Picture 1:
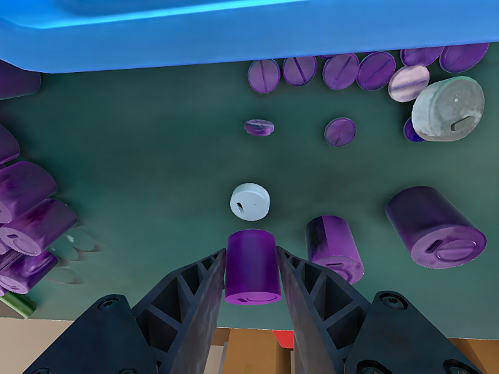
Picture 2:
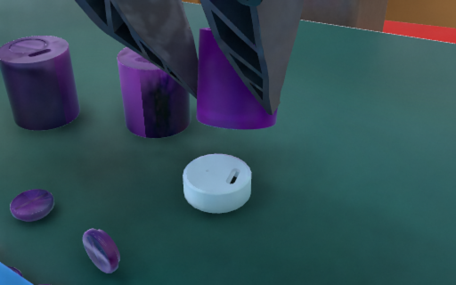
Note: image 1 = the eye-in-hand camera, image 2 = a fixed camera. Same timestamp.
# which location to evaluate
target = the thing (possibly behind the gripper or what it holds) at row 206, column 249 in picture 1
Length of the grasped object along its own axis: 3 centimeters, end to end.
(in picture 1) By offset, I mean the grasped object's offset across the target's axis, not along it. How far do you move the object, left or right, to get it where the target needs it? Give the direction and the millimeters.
4.8 mm left
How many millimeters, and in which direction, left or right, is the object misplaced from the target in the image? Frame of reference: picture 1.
4.8 mm, right
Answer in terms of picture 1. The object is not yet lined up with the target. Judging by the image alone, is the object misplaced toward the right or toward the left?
Toward the right
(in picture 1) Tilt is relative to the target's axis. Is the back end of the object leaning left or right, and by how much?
Right, 11°
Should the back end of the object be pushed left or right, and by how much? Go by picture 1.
Left, 11°
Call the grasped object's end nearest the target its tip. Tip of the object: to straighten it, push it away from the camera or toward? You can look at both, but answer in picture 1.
Away
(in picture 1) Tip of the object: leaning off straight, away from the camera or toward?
Toward
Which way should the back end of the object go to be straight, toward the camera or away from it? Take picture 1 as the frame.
Toward the camera, by 15°.
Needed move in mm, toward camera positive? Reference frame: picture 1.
13.6 mm
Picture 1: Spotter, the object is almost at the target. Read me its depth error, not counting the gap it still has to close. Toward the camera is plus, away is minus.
-13.6 mm
